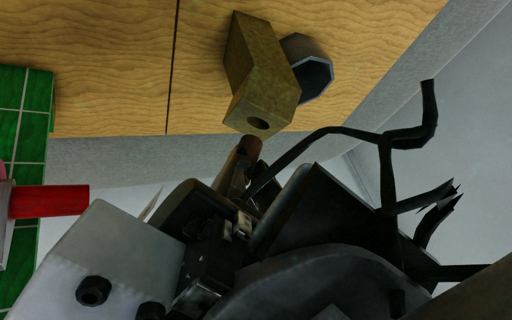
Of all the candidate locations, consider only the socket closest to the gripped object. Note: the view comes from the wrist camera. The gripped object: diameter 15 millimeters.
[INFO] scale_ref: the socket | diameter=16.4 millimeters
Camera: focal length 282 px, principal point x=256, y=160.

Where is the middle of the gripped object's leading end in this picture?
x=251, y=142

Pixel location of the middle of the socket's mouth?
x=258, y=123

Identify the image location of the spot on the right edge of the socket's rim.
x=269, y=127

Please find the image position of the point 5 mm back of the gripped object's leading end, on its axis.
x=249, y=148

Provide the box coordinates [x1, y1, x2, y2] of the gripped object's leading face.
[240, 134, 263, 150]

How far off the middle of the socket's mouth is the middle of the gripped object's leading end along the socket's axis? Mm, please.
17 mm

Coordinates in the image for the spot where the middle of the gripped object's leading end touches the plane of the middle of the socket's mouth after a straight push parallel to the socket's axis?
x=260, y=120

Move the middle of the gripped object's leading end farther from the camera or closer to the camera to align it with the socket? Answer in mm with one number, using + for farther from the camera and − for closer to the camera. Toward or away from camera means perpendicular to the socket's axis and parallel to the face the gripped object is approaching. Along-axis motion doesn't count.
5

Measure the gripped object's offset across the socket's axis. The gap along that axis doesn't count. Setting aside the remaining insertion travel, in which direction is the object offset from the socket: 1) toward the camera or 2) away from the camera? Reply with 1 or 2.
1

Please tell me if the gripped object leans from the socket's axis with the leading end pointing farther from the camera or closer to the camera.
Farther

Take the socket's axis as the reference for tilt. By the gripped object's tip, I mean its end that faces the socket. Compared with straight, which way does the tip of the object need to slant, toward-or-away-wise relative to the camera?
Toward the camera

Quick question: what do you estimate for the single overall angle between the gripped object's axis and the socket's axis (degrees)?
20
